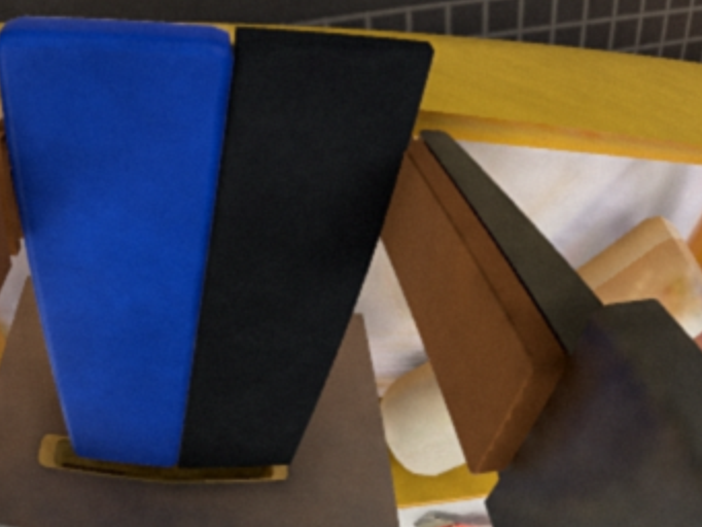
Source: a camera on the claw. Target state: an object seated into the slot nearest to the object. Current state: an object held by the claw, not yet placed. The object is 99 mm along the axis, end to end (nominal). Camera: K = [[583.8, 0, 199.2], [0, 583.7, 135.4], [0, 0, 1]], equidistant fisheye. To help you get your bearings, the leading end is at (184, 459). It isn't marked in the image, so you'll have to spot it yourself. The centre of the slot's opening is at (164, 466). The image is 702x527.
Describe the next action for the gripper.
Swing the object's rear end 4° right, pivoting on its leading end. Shift the object 3.8 mm left and 1.1 mm closer to the camera. Then push it straight in.
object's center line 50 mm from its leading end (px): (201, 328)
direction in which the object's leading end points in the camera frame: [-0.07, 0.82, 0.57]
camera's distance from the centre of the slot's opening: 13.8 cm
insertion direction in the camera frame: [-0.14, 0.81, 0.56]
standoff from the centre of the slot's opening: 4.4 mm
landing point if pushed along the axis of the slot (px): (182, 466)
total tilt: 4°
